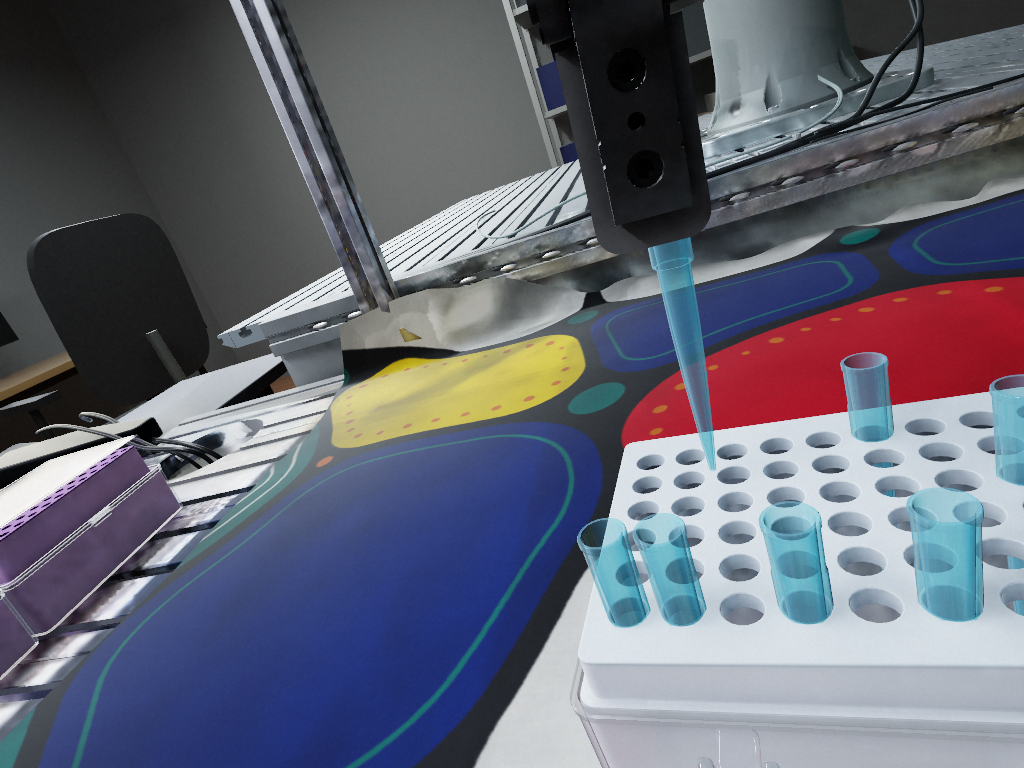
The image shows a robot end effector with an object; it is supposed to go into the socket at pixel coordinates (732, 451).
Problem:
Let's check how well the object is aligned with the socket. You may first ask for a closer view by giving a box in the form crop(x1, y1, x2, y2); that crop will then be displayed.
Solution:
crop(550, 310, 780, 540)
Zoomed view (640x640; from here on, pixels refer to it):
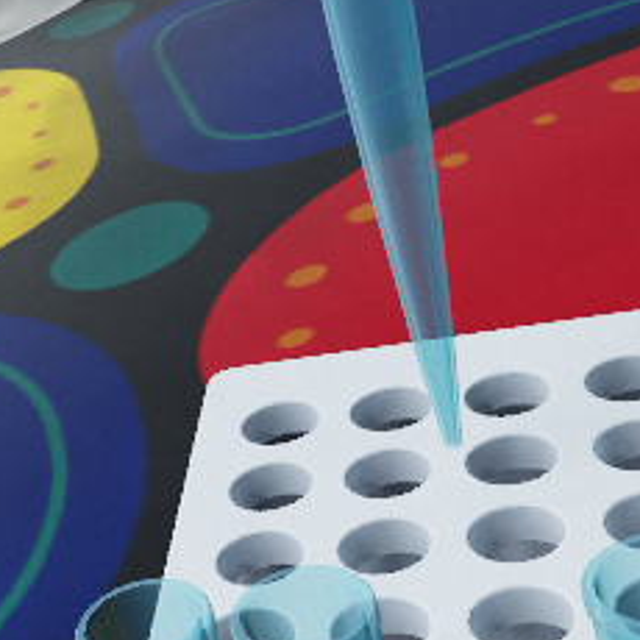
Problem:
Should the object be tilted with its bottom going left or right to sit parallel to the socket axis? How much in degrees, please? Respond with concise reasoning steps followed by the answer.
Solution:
Bottom at x=453, y=444
30 mm back along its center line: x=393, y=133
If it were straight, that would be at x=377, y=138
The difference has a component of 16.7 px right
At about 12.83 px/mm, that's 16.7 / 12.83 = 1.3 mm
Its upper end leans asin(1.3 / 30) = 2° that way, so its bottom points left
Answer: right, 2°
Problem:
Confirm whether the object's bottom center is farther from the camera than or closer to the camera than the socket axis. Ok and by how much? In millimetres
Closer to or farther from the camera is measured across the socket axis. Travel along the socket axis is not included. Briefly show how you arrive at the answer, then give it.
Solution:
Bottom at x=453, y=444, socket at x=507, y=392
Gap along the axis ≈ 1.8 mm
Pushed straight in, it lands at x=457, y=461
Its miss has a component of 58.9 px closer to the camera
Scale that way ≈ 6.12 px/mm
Offset = 58.9 / 6.12 = 9.6 mm
Answer: closer, 9.6 mm
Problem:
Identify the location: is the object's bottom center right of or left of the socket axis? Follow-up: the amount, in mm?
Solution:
left, 5.5 mm
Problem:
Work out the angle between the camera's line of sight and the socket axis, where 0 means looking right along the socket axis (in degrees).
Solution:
58°
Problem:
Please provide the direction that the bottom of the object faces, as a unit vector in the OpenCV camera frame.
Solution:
[0.28, 0.89, 0.35]
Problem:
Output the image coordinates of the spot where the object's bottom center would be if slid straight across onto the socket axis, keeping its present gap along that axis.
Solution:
x=503, y=376
